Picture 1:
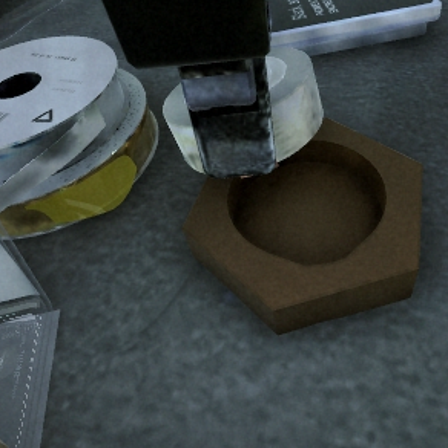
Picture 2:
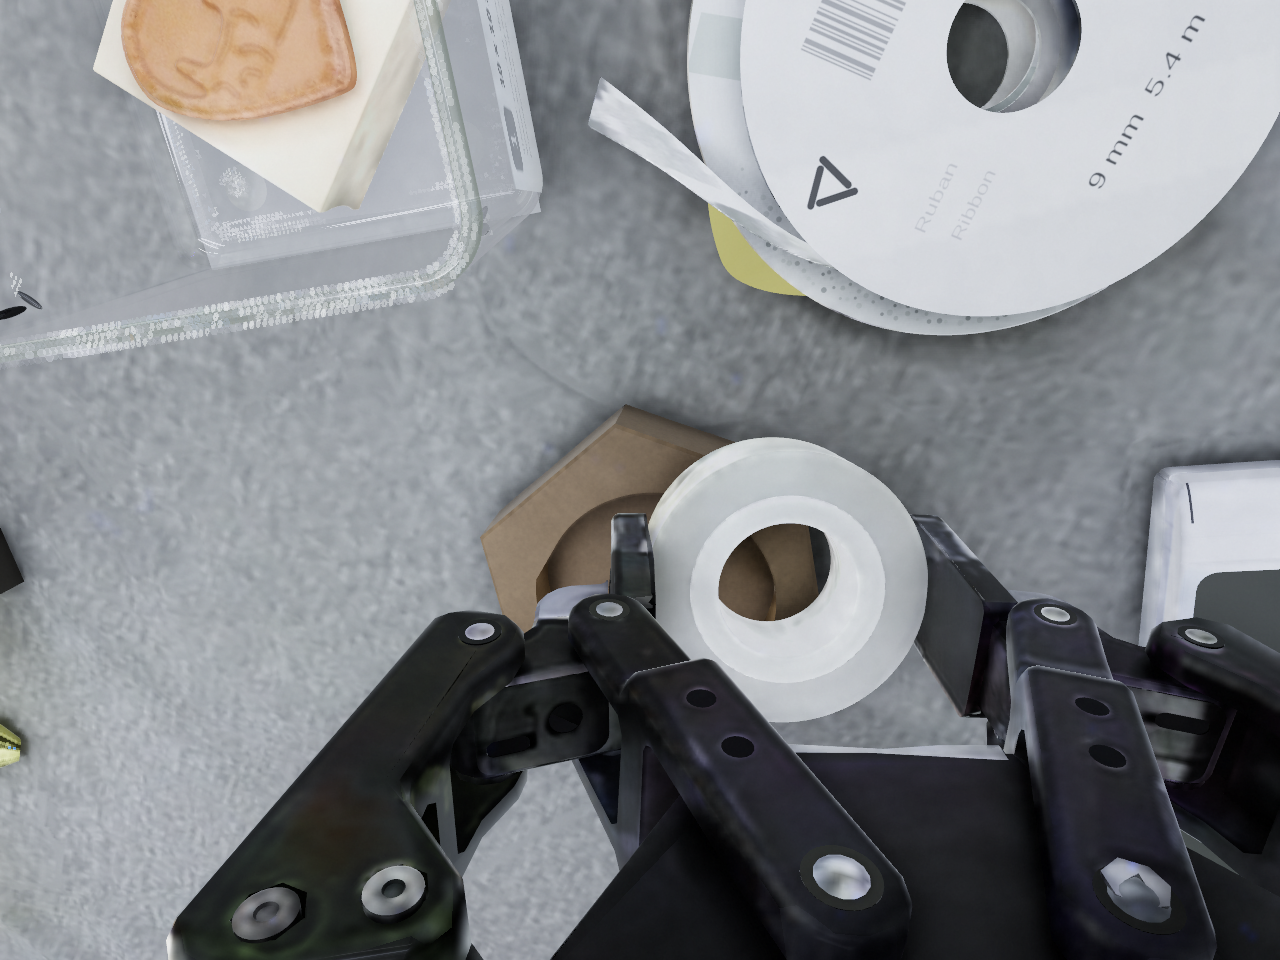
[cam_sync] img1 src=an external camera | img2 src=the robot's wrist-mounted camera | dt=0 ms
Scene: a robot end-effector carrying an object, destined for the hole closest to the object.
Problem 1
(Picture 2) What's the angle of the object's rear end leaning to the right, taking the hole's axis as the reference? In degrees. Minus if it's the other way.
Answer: 8
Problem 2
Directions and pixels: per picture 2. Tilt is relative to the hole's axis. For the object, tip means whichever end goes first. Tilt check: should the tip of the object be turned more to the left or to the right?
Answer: right
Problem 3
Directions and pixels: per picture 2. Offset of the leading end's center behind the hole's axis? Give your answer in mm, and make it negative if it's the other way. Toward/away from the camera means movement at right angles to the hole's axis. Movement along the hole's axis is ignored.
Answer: -18
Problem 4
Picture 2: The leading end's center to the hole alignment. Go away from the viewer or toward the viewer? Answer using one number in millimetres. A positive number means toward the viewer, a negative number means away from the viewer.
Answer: -18
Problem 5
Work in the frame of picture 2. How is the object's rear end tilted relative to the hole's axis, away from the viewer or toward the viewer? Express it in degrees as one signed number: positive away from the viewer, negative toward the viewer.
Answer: -11
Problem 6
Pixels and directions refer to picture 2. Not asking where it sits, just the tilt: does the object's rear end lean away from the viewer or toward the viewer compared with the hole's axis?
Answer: toward
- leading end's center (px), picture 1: (252, 131)
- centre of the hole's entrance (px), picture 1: (305, 194)
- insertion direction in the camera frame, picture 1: [0.12, 0.69, 0.72]
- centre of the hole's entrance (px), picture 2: (653, 600)
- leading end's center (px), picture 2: (763, 562)
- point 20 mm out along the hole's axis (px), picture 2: (643, 646)
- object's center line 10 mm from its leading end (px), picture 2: (772, 576)
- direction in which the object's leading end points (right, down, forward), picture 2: [-0.03, -0.18, 0.98]
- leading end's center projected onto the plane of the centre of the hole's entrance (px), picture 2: (762, 541)
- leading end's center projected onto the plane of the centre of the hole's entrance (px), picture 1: (255, 152)
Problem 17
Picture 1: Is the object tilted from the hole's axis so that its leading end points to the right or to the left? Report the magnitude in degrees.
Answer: 10 degrees right
